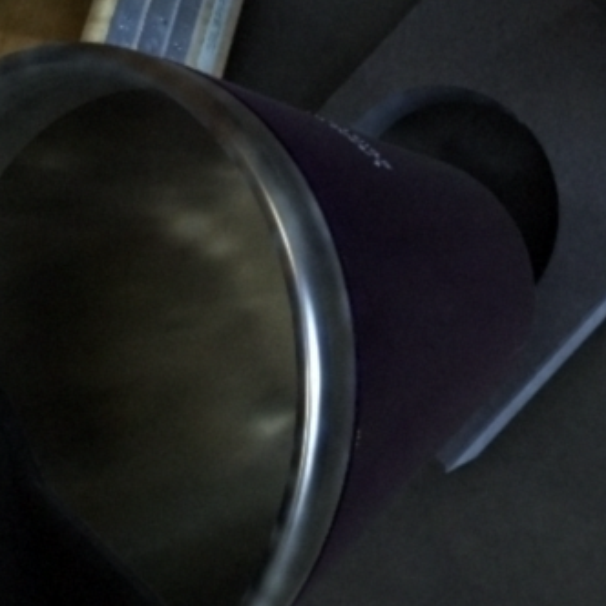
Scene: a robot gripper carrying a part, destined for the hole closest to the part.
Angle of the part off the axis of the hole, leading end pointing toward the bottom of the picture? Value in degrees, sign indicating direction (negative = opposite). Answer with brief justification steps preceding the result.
Leading end at (412, 281)
50 mm back along its center line: (343, 295)
If it were straight, that would be at (353, 272)
The difference has a component of 25.3 px toward the bottom of the picture
At about 4.59 px/mm, that's 25.3 / 4.59 = 5.5 mm
Its tail end leans asin(5.5 / 50) = 6° that way, so its leading end points toward the top of the picture
Answer: -6
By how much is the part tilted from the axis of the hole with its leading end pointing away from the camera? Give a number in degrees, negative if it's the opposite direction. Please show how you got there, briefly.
Leading end at (412, 281)
50 mm back along its center line: (343, 295)
If it were straight, that would be at (353, 272)
The difference has a component of 4.0 px further from the camera
At about 4.17 px/mm, that's 4.0 / 4.17 = 1.0 mm
Its tail end leans asin(1.0 / 50) = 1° that way, so its leading end points nearer to the camera
Answer: -1
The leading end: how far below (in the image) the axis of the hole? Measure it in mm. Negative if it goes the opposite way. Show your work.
Leading end at (412, 281), hole at (435, 202)
Gap along the axis ≈ 15.7 mm
Pushed straight in, it lands at (427, 284)
Its miss has a component of 80.6 px toward the bottom of the picture
Scale that way ≈ 3.52 px/mm
Offset = 80.6 / 3.52 = 22.9 mm
Answer: 22.9
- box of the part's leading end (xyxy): [303, 158, 535, 416]
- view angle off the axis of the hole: 16 deg
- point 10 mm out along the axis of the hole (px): (427, 198)
